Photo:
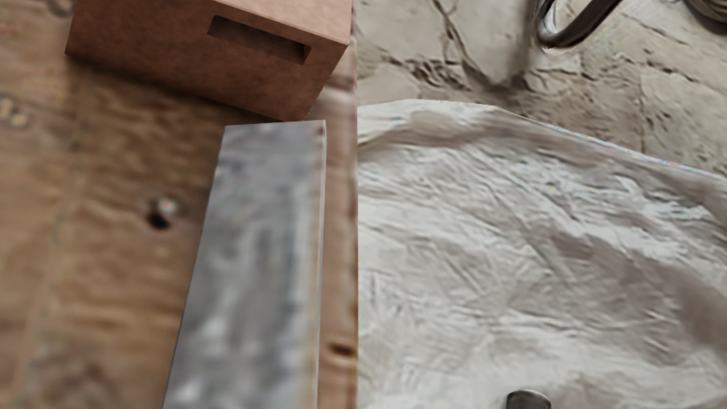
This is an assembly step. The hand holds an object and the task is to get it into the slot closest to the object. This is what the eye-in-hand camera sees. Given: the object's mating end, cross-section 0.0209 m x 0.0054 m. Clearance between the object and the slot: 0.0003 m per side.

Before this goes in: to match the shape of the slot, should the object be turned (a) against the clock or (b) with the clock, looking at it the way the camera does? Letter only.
b
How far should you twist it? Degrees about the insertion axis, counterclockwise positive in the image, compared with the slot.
-25
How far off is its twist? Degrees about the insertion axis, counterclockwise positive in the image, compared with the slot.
+25
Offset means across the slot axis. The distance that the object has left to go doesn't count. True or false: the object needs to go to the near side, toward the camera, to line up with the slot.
True
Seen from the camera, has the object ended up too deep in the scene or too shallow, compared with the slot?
Too deep
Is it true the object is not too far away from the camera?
No
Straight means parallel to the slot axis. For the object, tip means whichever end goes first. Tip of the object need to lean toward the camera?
Yes
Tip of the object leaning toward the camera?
No
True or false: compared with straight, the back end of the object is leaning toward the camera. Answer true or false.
true
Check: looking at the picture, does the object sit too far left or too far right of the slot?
Too far right
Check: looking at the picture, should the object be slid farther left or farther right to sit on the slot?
Farther left
